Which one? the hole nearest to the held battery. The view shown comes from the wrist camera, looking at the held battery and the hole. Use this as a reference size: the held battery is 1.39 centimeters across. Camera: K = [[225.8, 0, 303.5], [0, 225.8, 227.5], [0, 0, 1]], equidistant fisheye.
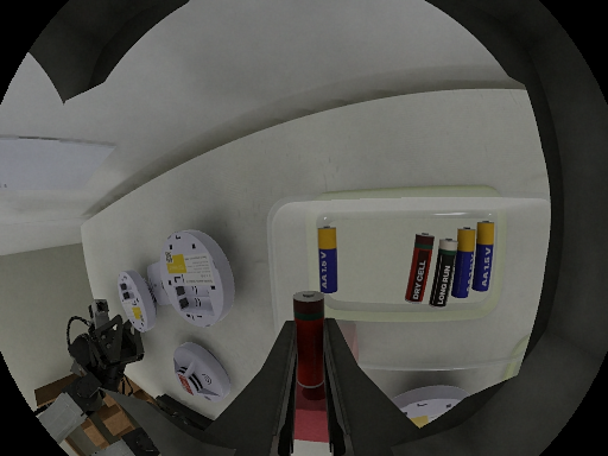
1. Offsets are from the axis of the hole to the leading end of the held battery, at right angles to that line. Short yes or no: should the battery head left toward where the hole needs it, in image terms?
No
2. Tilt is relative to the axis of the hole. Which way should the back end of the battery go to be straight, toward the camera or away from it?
Away from the camera, by 2°.
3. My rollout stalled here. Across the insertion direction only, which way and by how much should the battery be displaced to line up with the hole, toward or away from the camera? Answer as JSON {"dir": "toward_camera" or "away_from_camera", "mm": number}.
{"dir": "away_from_camera", "mm": 3.1}
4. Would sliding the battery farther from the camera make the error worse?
No
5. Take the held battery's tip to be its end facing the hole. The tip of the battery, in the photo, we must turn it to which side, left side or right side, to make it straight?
right
